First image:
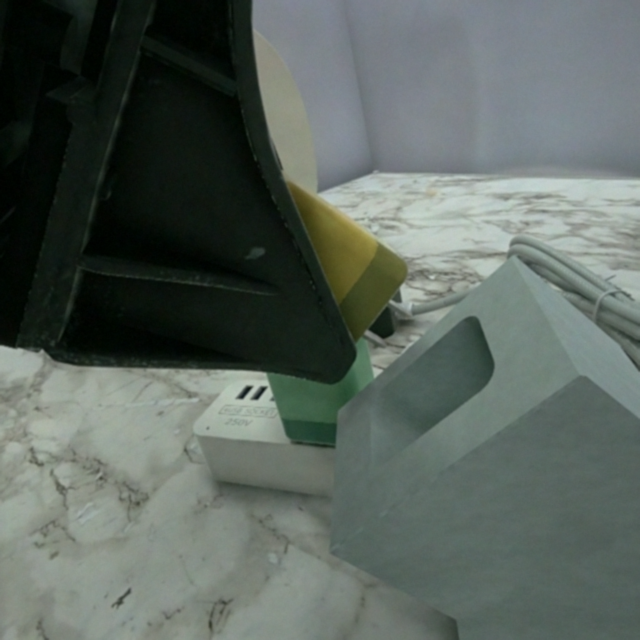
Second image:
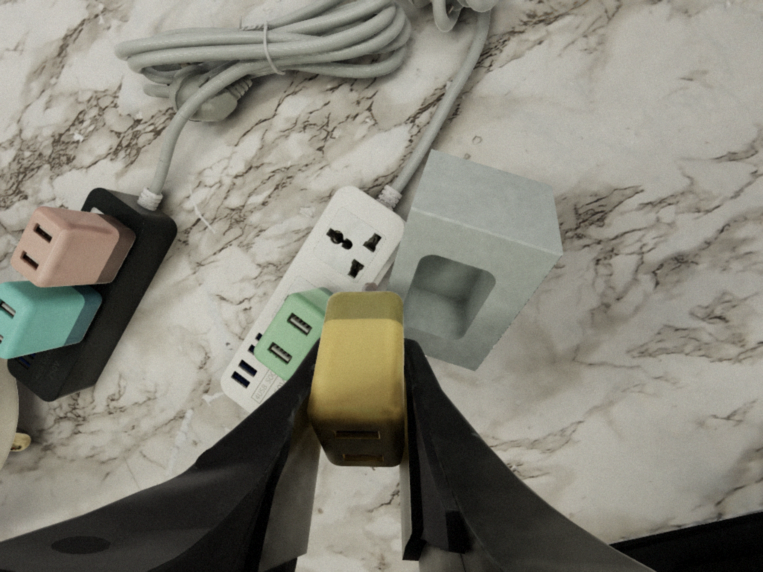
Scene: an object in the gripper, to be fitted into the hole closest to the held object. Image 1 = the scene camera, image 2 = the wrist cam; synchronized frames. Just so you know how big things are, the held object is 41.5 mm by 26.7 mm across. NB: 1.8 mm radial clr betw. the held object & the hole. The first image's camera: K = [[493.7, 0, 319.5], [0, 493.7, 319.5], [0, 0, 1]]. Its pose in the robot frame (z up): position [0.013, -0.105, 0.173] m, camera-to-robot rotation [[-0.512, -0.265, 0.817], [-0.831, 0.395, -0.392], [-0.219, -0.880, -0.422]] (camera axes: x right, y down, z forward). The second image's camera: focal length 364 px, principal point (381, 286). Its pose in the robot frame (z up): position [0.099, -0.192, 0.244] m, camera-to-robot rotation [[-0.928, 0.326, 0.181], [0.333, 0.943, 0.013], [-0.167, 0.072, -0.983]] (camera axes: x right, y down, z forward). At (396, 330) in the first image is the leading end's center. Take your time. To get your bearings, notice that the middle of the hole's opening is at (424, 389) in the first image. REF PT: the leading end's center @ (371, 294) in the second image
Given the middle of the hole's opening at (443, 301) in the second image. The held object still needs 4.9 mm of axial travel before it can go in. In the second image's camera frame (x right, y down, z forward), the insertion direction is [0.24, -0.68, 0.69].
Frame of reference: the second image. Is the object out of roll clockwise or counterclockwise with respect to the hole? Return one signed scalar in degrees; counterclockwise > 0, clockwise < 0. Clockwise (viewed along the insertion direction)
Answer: +14

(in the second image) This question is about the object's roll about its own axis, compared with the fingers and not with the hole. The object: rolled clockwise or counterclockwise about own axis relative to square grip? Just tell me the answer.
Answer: Counterclockwise

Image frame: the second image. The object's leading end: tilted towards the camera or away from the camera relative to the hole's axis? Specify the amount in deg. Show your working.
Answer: If it were straight, the object would be seen about 48° from end-on
It's seen about 47° from end-on
Its rear end leans 48 - 47 = 1° towards the camera, so its leading end points away from the camera
=> 1° away

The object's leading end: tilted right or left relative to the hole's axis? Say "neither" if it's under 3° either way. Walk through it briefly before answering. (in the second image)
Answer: Leading end at (371, 294)
50 mm back along its center line: (362, 408)
If it were straight, that would be at (331, 402)
The difference has a component of 31.8 px right
At about 3.1 px/mm, that's 31.8 / 3.1 = 10.3 mm
Its rear end leans asin(10.3 / 50) = 12° that way, so its leading end points left
=> Left

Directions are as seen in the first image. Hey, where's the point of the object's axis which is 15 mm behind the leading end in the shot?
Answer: (362, 309)

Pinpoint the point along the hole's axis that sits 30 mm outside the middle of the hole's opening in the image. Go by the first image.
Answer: (339, 331)

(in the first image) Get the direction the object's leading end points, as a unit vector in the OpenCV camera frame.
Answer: [0.78, 0.43, 0.45]

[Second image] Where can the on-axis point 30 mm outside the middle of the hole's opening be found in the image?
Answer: (432, 360)

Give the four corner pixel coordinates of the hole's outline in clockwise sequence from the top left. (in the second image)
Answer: (422, 250), (501, 275), (459, 343), (396, 322)

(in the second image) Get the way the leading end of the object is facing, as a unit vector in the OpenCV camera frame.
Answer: [0.04, -0.72, 0.69]

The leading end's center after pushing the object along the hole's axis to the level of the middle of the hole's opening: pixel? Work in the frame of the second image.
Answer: (374, 286)

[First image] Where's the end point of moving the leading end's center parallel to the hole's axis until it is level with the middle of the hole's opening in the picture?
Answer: (407, 338)

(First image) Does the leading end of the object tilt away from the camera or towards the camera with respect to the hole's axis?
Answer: Away

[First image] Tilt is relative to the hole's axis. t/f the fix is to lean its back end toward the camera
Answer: false
